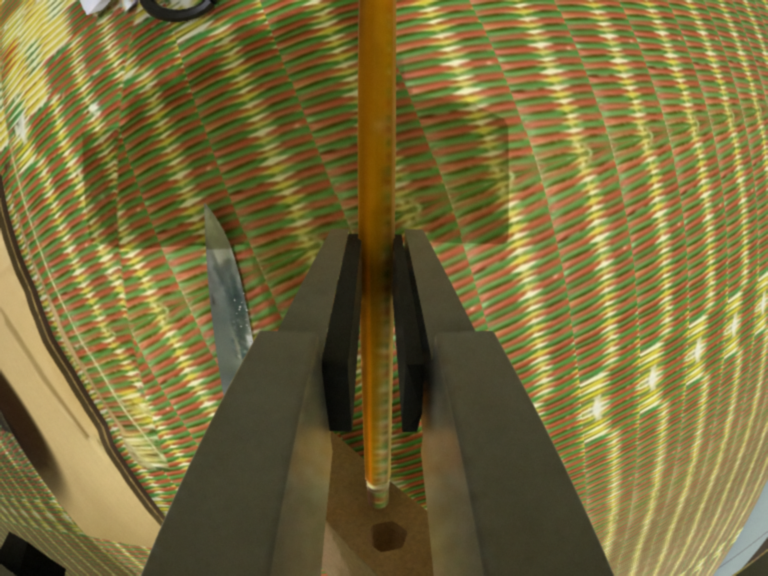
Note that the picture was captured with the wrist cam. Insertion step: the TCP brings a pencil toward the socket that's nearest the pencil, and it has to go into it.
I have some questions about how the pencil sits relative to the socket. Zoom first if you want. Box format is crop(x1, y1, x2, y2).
crop(330, 440, 460, 570)
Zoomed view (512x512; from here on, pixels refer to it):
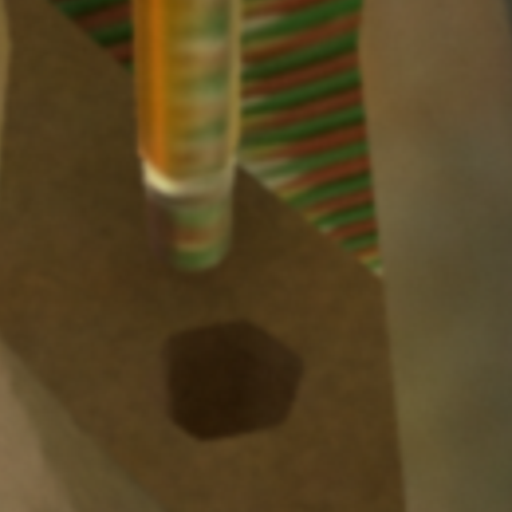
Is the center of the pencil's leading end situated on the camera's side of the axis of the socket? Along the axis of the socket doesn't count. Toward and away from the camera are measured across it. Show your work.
Leading end at [189, 246], socket at [224, 378]
Gap along the axis ≈ 6.2 mm
Pushed straight in, it lands at [190, 290]
Its miss has a component of 88.6 px away from the camera
Scale that way ≈ 8.81 px/mm
Offset = 88.6 / 8.81 = 10.1 mm
Answer: no
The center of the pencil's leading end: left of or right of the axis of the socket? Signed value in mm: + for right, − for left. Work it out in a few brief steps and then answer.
Leading end at [189, 246], socket at [224, 378]
Gap along the axis ≈ 6.2 mm
Pushed straight in, it lands at [190, 290]
Its miss has a component of 32.5 px left
Scale that way ≈ 11.85 px/mm
Offset = 32.5 / 11.85 = 2.7 mm
Answer: -2.7
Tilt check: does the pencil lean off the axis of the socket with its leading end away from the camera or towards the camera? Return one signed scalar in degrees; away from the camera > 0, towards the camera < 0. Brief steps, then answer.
Leading end at [189, 246]
20 mm back along its center line: [188, 95]
If it were straight, that would be at [186, 82]
The difference has a component of 12.1 px towards the camera
At about 8.66 px/mm, that's 12.1 / 8.66 = 1.4 mm
Its back end leans asin(1.4 / 20) = 4° that way, so its leading end points away from the camera
Answer: +4
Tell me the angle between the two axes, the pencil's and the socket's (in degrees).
4
